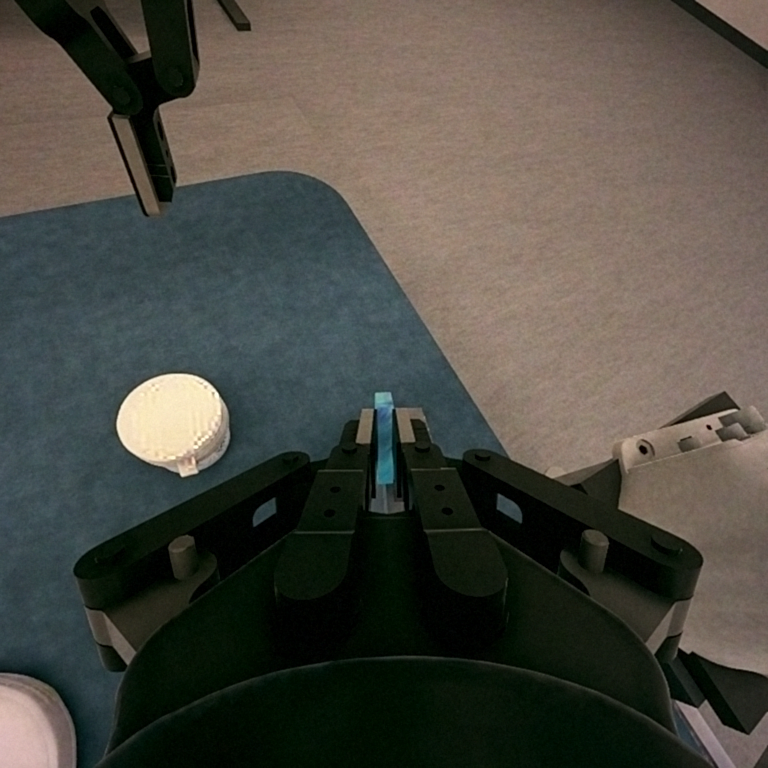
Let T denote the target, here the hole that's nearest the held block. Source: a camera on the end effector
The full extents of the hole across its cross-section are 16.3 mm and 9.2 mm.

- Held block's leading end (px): [384, 474]
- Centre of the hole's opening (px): [402, 490]
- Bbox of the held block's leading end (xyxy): [375, 465, 393, 484]
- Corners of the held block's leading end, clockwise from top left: [375, 466], [390, 465], [393, 483], [377, 484]
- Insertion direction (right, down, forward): [0.01, 0.91, 0.41]
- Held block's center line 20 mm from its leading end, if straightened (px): [383, 440]
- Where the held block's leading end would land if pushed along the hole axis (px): [384, 481]
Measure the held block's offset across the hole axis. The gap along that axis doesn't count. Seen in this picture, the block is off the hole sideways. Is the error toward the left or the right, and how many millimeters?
Toward the left, 9 mm
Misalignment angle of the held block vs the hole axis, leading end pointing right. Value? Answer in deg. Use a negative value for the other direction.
0
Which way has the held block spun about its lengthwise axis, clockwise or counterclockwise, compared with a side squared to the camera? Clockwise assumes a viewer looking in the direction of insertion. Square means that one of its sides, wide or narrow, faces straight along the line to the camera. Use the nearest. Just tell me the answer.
Counterclockwise
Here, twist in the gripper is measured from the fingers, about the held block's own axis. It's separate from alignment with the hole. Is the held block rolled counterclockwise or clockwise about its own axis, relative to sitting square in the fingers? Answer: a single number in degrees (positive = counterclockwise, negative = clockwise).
4
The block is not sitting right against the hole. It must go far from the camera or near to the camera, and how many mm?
Near to the camera, by 6 mm.
